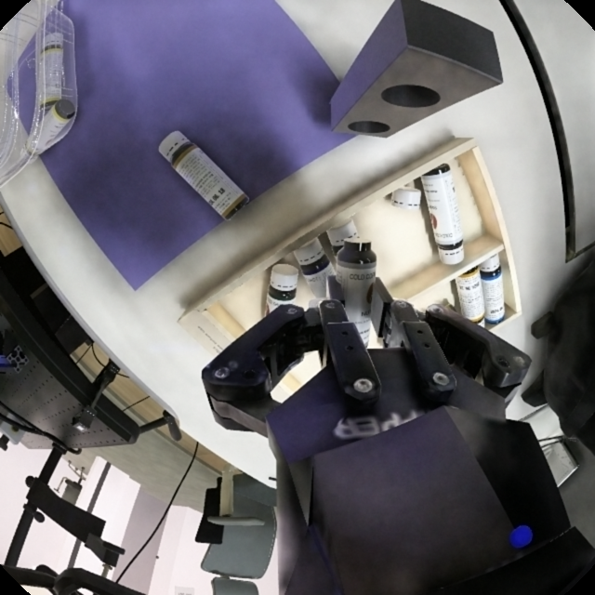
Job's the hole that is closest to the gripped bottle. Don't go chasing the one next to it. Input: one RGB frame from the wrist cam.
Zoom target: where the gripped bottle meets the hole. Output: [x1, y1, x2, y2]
[210, 60, 490, 340]
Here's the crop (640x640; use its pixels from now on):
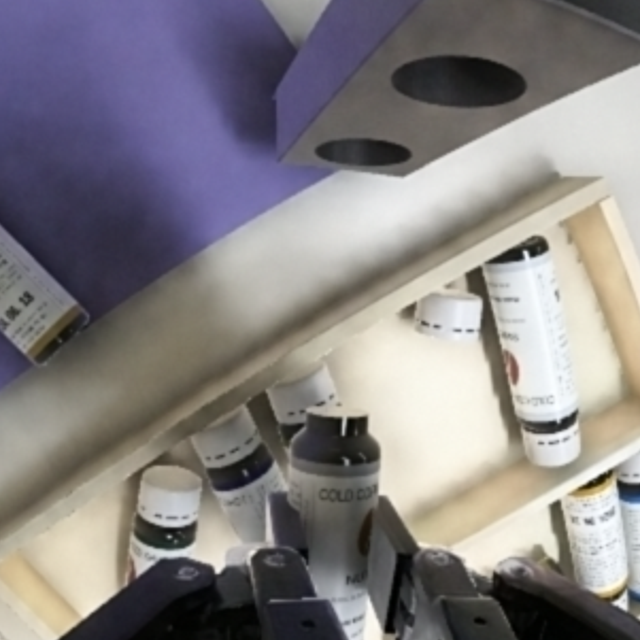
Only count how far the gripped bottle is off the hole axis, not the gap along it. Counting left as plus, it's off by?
5.4 mm
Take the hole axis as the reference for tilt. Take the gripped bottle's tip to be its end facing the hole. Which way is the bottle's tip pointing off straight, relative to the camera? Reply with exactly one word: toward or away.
toward
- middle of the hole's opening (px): (363,153)
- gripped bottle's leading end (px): (337,411)
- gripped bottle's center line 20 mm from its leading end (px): (333,486)
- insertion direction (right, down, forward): [0.01, -0.95, -0.32]
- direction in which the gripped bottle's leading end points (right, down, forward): [-0.01, -0.92, -0.38]
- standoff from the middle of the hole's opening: 67.5 mm
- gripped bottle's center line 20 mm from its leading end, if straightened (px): (332,488)
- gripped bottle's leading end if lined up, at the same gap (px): (358,411)
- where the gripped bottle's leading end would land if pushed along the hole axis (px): (341,149)
